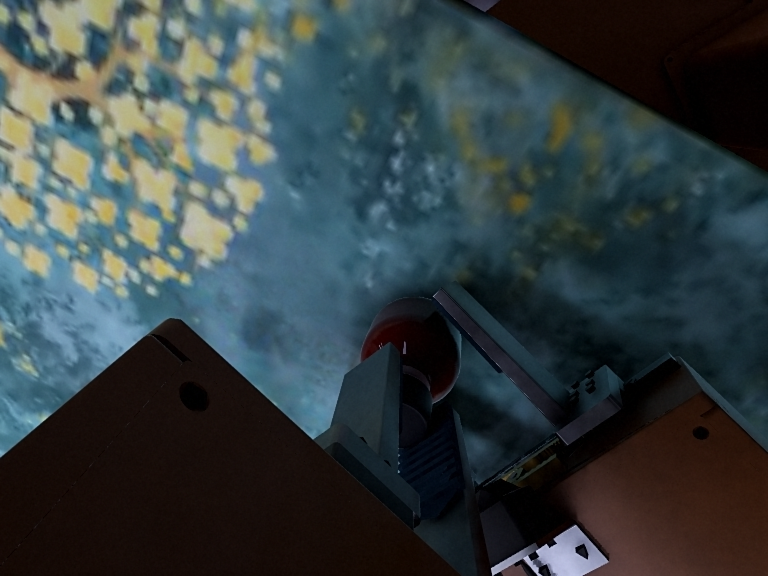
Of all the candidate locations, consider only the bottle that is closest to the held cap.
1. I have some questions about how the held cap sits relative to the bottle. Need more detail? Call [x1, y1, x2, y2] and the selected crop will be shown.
[350, 340, 470, 460]
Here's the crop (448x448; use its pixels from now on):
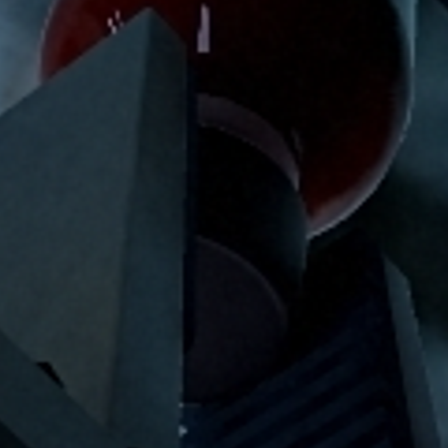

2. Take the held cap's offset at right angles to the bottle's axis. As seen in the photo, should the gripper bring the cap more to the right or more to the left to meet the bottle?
It should bring it more to the right.

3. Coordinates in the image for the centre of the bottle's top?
(193, 209)

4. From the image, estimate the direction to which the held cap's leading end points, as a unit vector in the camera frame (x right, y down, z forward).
[0.16, -0.46, 0.87]

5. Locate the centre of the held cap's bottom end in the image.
(183, 218)

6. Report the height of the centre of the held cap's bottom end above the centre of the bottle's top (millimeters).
4.3 mm

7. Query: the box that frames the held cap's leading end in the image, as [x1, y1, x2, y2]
[62, 119, 308, 311]

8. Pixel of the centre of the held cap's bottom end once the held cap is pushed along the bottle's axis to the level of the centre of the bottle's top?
(189, 194)

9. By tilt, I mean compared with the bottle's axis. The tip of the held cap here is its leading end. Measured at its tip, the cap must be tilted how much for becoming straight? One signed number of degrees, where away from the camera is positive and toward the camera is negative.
+5.8°

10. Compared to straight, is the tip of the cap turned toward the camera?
Yes

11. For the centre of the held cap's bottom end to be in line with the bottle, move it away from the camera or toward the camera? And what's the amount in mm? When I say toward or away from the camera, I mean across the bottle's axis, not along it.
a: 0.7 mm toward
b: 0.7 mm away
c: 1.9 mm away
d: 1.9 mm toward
c

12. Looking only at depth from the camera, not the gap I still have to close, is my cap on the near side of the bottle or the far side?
It's on the near side.
